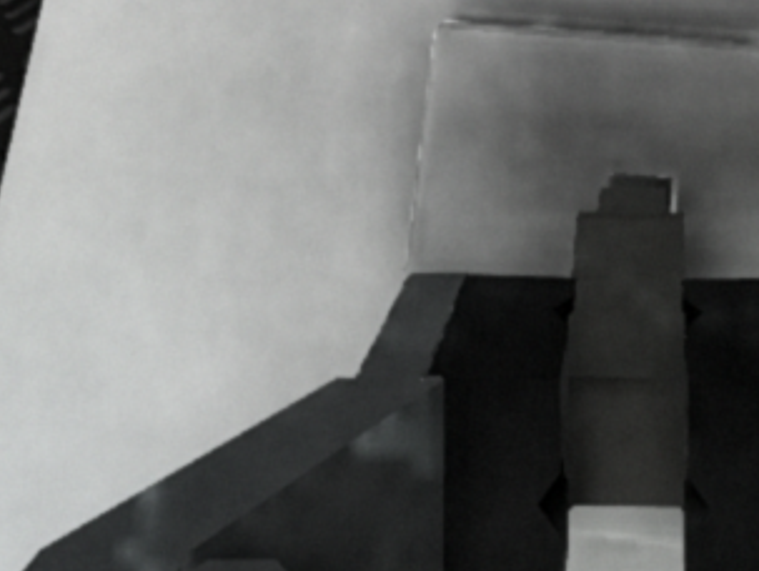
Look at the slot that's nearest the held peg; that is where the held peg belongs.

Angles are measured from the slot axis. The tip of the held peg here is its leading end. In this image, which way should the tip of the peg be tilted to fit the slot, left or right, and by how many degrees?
Left, 1.5 degrees
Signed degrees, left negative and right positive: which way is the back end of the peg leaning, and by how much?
-1.5°
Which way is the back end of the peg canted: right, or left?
It's canted left.
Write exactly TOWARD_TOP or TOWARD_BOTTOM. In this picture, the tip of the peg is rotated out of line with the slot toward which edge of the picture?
TOWARD_TOP
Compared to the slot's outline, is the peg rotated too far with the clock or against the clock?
against
